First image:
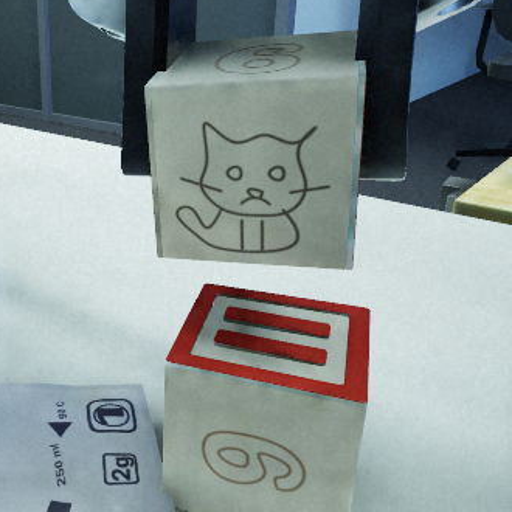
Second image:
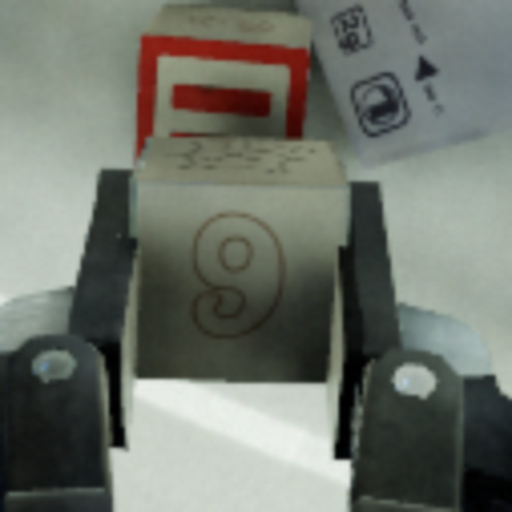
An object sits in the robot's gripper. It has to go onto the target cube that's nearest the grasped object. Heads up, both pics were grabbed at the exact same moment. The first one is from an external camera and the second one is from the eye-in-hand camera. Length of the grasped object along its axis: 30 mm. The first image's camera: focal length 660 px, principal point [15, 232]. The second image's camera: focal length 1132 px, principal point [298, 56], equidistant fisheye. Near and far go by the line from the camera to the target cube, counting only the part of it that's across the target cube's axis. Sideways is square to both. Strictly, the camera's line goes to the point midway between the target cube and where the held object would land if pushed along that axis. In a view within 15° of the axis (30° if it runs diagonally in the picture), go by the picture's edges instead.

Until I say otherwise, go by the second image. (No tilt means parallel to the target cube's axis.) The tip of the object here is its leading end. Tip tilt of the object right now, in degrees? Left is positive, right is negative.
+2°

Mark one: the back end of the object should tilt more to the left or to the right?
left

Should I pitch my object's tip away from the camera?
No.

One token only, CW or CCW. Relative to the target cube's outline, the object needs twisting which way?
CW

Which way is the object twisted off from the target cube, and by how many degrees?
Counterclockwise, 2°

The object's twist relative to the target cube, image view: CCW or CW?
CCW

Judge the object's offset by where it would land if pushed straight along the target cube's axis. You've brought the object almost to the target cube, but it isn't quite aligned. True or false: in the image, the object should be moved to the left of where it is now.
True

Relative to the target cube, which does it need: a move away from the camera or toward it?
toward
